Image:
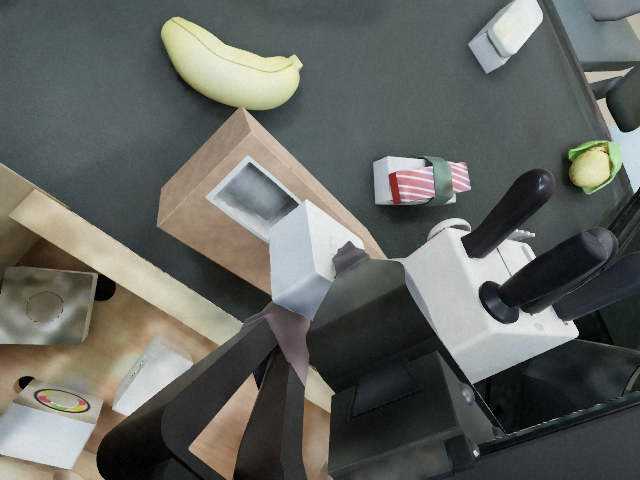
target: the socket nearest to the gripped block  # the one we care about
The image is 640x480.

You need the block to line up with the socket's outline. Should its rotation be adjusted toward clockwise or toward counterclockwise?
It should be adjusted toward clockwise.
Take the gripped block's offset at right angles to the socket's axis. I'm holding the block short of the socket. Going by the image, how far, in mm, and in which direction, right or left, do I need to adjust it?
18.4 mm, left
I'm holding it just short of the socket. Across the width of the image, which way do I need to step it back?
To the left.
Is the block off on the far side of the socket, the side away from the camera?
Yes
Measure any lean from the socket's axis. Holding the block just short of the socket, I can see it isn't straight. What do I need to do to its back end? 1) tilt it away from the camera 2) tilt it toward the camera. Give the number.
2
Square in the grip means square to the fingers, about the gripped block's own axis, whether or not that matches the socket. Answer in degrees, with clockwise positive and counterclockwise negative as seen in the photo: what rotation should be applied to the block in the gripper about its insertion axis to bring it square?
+9°
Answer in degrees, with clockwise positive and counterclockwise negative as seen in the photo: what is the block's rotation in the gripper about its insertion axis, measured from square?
-9°
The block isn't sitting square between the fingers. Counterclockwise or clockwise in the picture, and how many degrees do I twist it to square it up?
Clockwise, 9°
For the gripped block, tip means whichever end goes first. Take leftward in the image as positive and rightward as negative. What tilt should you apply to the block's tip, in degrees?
11°
